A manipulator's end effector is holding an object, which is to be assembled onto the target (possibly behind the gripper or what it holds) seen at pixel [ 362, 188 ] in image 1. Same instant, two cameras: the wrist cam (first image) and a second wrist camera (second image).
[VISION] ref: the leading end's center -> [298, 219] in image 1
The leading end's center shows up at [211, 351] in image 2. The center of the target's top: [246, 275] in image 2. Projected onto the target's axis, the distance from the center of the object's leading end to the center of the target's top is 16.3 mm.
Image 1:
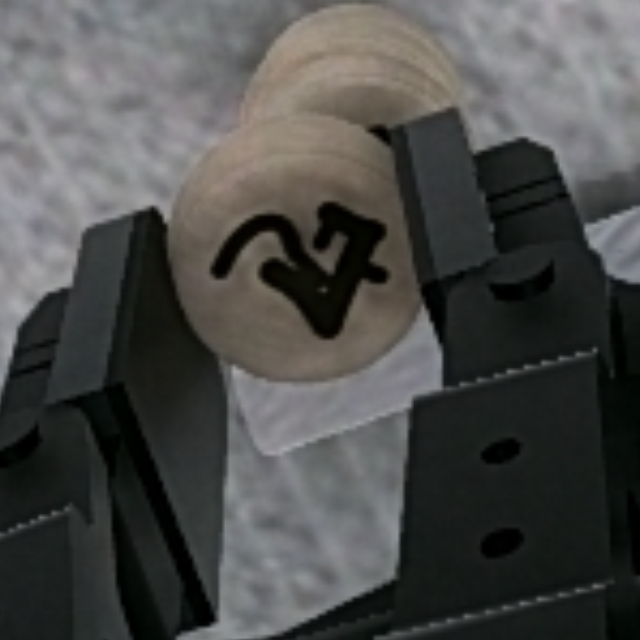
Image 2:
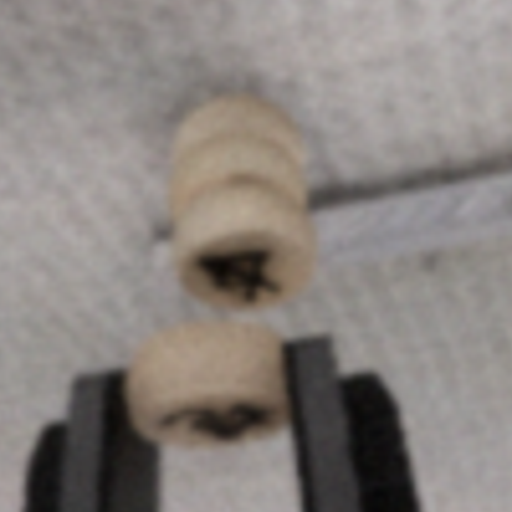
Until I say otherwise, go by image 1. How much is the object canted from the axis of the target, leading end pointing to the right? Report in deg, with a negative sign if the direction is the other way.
-3
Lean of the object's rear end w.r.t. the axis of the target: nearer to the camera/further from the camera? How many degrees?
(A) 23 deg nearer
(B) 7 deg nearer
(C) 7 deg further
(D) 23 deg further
C
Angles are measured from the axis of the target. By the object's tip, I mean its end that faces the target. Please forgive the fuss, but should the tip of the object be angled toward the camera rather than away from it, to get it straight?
No
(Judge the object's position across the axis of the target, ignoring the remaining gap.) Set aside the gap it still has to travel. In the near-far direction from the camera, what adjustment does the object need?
Move it farther from the camera.
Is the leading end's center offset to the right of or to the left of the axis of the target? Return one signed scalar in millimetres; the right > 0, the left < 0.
-6.4
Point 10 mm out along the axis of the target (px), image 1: [363, 223]
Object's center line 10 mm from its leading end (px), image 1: [302, 270]
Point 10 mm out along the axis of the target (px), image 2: [249, 326]
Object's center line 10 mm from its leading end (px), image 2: [215, 416]
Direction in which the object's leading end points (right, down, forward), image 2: [-0.07, -0.80, 0.59]
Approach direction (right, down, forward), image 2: [-0.04, -0.72, 0.69]
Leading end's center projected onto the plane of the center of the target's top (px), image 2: [209, 263]
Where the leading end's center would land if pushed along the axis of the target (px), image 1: [300, 163]
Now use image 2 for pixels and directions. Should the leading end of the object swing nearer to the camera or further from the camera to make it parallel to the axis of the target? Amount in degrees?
7 deg further
